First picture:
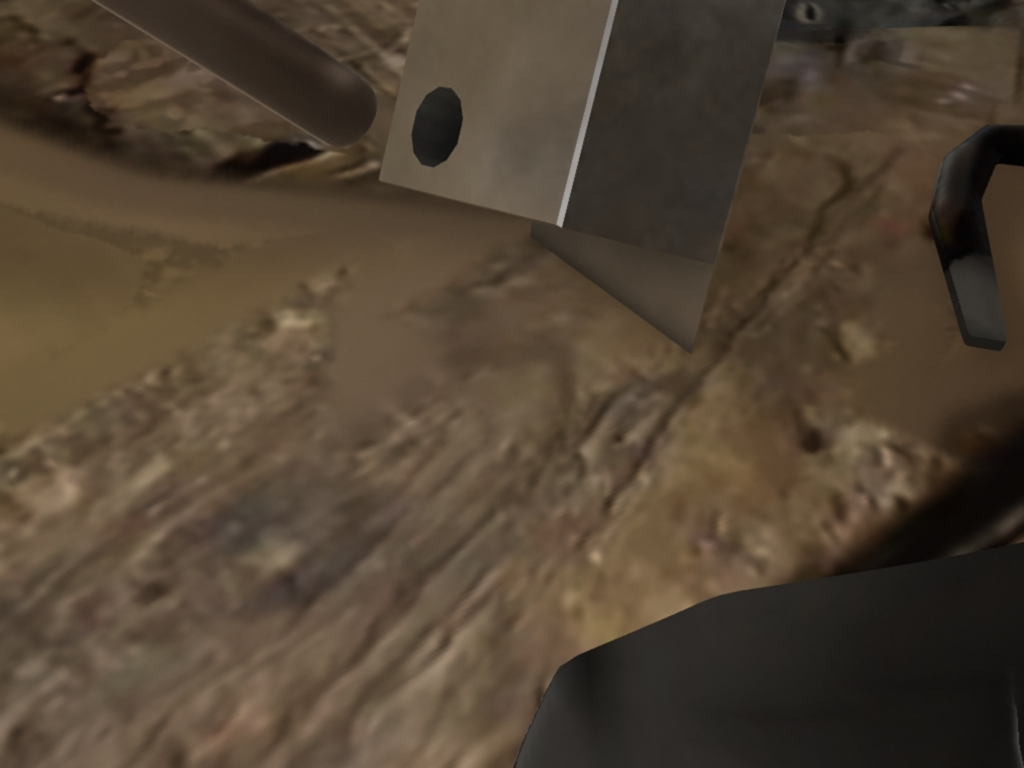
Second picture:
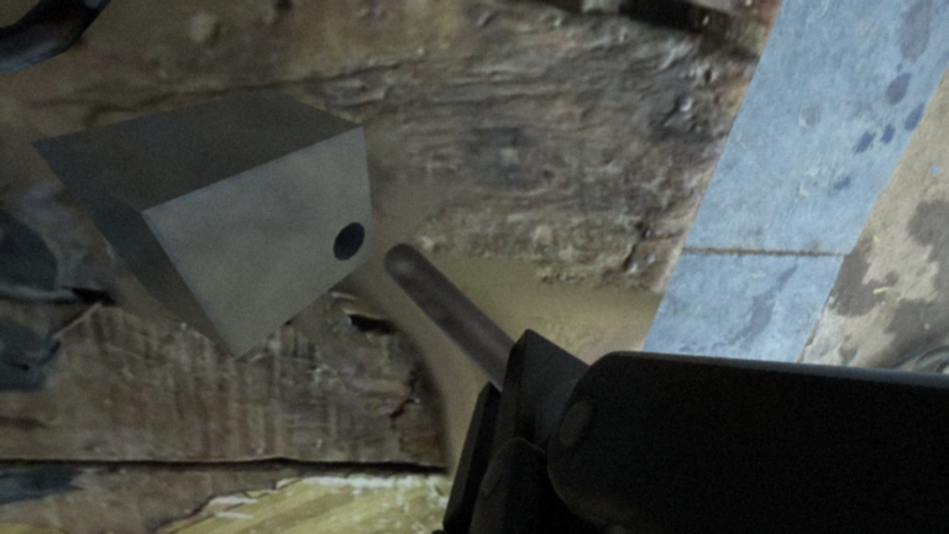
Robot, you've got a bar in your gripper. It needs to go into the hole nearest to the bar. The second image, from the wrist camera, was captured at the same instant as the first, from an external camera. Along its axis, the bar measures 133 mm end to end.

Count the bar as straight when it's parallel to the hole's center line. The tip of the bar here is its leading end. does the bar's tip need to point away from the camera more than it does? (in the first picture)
yes
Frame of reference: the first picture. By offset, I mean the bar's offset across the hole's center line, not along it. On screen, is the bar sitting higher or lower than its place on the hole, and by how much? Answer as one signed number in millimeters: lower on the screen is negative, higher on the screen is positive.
-3 mm
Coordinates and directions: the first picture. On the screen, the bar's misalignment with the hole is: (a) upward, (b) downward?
(b) downward
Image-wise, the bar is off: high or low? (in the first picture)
Low
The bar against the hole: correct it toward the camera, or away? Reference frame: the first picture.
away
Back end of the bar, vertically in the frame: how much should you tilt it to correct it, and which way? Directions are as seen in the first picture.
14°, down
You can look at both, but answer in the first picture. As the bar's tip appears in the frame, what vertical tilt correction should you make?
Tip tilted up
